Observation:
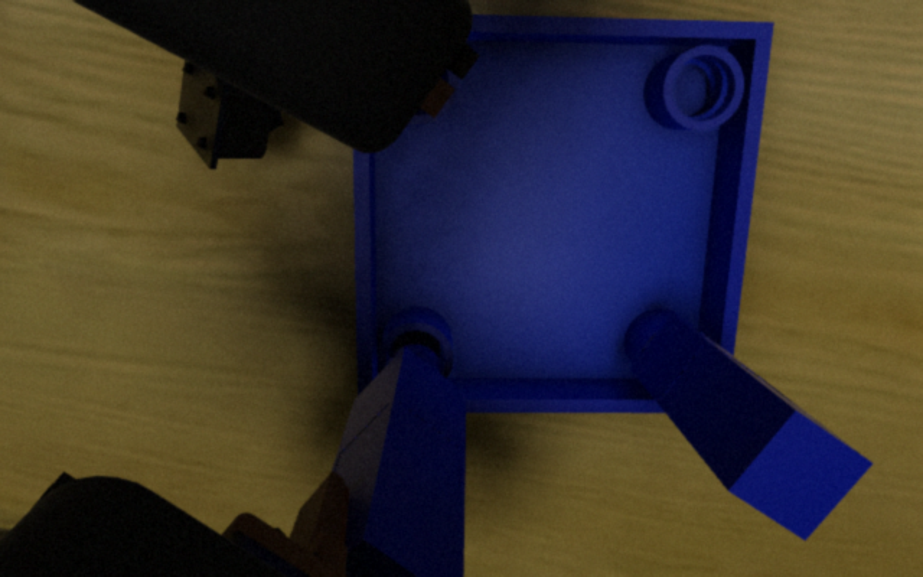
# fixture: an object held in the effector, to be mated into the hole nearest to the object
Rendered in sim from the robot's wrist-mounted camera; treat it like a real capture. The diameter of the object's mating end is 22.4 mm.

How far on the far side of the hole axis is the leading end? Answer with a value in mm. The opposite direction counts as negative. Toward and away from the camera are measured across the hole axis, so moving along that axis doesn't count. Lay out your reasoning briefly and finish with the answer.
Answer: Leading end at (415, 366), hole at (415, 358)
Gap along the axis ≈ 10.0 mm
Pushed straight in, it lands at (416, 357)
Its miss has a component of 0.6 px nearer to the camera
Scale that way ≈ 2.26 px/mm
Offset = 0.6 / 2.26 = 0.3 mm
So: -0.3

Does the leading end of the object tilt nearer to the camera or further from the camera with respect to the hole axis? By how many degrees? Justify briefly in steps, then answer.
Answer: If it were straight, the object would be seen about 20° from end-on
It's seen about 28° from end-on
Its rear end leans 28 - 20 = 8° further from the camera, so its leading end points nearer to the camera
So: Nearer, 8 degrees

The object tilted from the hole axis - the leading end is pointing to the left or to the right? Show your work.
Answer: Leading end at (415, 366)
50 mm back along its center line: (403, 435)
If it were straight, that would be at (411, 418)
The difference has a component of 6.1 px to the left
At about 3.02 px/mm, that's 6.1 / 3.02 = 2.0 mm
Its rear end leans asin(2.0 / 50) = 2° that way, so its leading end points to the right
So: Right

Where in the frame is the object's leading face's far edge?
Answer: (413, 388)

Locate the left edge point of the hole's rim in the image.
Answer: (386, 356)

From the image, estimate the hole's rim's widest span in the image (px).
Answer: 59 px

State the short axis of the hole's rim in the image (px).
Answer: 55 px

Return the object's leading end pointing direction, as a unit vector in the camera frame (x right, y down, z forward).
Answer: [0.01, -0.35, 0.94]
